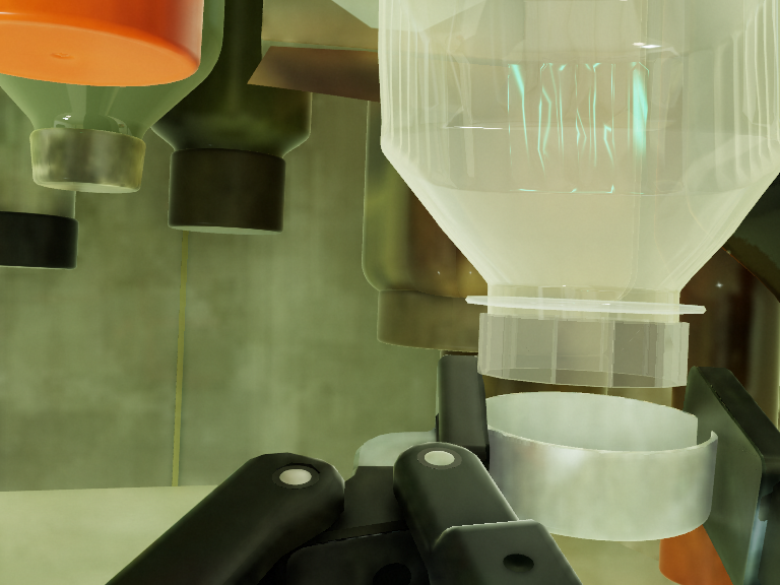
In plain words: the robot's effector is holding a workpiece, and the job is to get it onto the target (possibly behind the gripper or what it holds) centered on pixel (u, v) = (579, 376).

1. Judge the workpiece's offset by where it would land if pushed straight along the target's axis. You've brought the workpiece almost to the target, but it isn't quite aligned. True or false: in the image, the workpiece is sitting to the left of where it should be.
False
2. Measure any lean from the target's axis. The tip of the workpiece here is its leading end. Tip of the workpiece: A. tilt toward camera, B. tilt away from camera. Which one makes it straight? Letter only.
B
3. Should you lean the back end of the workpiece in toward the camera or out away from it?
toward
